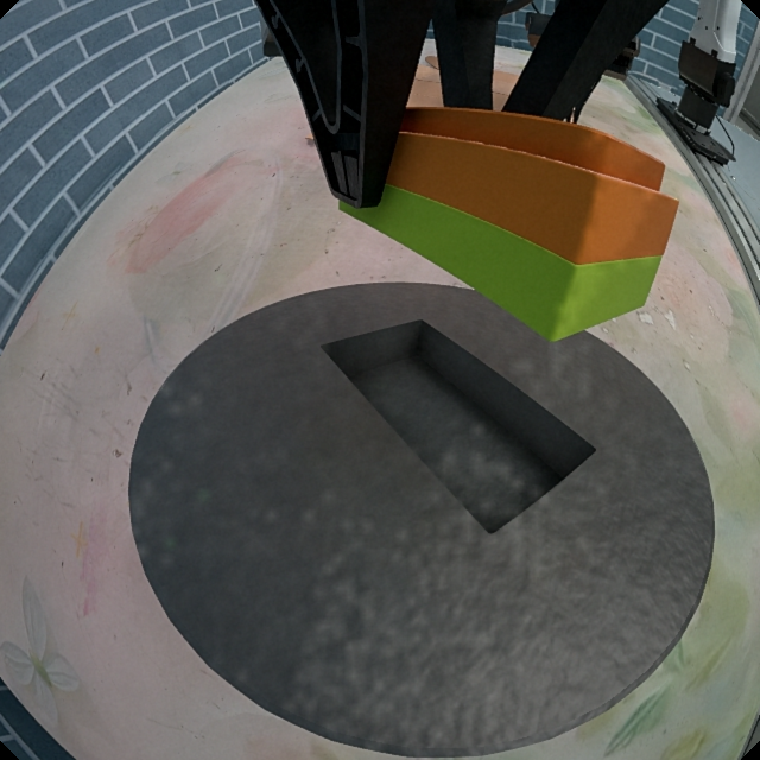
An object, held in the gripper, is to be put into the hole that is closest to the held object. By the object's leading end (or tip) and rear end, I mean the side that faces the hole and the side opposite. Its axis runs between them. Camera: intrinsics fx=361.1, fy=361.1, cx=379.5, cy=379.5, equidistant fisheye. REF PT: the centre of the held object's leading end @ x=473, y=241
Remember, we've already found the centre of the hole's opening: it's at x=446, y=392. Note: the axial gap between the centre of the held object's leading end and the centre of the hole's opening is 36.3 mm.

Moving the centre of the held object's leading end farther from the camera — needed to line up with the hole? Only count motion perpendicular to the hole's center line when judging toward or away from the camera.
no
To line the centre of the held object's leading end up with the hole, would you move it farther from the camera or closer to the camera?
closer
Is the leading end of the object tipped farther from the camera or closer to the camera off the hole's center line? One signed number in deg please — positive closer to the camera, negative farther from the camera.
-4
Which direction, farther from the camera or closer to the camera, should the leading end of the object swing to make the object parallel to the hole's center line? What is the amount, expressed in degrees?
4° closer
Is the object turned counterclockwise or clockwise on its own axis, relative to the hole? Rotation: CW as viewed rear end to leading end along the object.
clockwise
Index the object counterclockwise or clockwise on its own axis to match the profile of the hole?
counterclockwise
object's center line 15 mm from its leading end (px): x=484, y=167
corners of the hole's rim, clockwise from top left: x=319, y=345, x=421, y=319, x=597, y=449, x=490, y=535
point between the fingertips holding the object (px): x=422, y=197
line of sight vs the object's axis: 73°
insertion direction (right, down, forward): [-0.04, 0.80, 0.59]
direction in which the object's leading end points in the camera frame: [-0.04, 0.76, 0.65]
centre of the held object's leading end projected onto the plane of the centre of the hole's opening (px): x=449, y=388
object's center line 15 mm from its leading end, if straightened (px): x=483, y=167
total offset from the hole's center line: 1.8 mm
